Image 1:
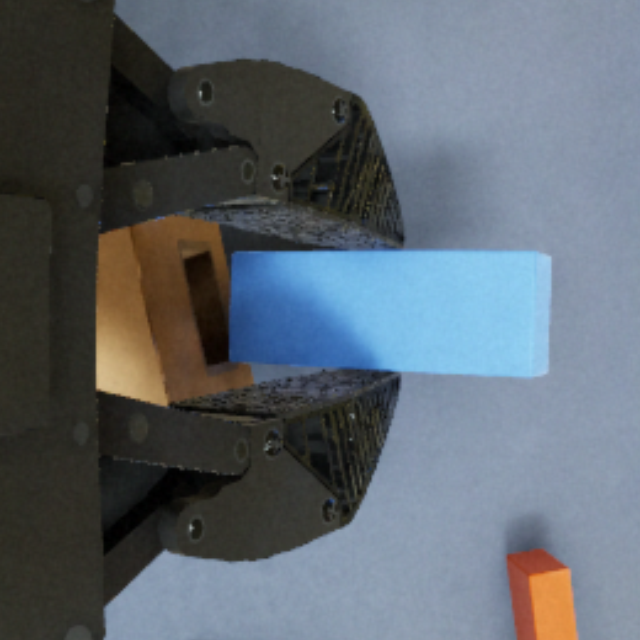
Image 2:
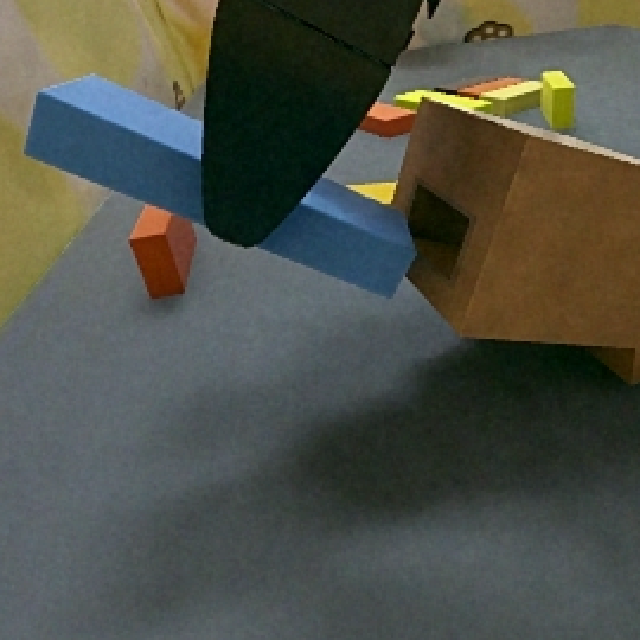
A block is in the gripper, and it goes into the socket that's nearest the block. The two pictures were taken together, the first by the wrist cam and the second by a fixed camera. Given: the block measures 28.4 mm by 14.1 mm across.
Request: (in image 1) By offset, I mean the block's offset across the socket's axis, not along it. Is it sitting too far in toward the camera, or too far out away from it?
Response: Too far out away from it
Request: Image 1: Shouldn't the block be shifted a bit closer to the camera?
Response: Yes
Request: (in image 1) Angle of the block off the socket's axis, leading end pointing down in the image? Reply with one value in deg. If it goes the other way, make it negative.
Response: -13
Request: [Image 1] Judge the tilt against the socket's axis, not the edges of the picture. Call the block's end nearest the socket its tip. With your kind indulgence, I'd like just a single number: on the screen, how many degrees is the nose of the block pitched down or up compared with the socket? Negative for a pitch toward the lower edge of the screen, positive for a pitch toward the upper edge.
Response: +13°
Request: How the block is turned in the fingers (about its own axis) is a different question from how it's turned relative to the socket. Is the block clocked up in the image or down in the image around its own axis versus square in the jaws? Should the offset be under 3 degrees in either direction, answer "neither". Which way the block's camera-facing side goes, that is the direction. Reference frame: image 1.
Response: neither
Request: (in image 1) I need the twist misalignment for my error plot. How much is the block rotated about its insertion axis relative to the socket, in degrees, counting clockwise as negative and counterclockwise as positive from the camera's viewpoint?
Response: -5°
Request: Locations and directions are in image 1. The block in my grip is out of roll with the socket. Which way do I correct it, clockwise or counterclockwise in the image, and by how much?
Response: Counterclockwise, by 5°.
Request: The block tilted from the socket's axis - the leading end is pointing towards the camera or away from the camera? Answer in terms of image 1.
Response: away
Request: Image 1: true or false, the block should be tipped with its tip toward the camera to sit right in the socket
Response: true
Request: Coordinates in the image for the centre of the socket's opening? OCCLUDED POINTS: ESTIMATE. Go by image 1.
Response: (207, 306)
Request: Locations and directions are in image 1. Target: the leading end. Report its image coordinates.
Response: (244, 307)
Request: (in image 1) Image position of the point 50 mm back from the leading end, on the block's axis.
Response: (410, 310)
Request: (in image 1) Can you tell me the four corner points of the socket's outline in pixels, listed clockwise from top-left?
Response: (181, 249), (209, 250), (234, 359), (207, 366)
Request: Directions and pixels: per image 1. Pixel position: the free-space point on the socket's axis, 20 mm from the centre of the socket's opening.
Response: (273, 286)
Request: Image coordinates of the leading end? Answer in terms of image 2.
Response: (398, 253)
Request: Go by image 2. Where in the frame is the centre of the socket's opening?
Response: (432, 228)
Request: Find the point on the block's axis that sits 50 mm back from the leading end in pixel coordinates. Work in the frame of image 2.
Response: (209, 173)
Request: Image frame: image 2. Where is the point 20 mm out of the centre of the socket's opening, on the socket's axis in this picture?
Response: (361, 216)
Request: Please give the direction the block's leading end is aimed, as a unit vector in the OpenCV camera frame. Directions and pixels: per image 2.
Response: [0.89, 0.36, 0.27]
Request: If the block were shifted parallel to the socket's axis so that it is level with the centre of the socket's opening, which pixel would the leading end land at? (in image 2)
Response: (419, 256)
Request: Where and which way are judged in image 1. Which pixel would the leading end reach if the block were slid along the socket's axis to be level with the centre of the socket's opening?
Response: (224, 313)
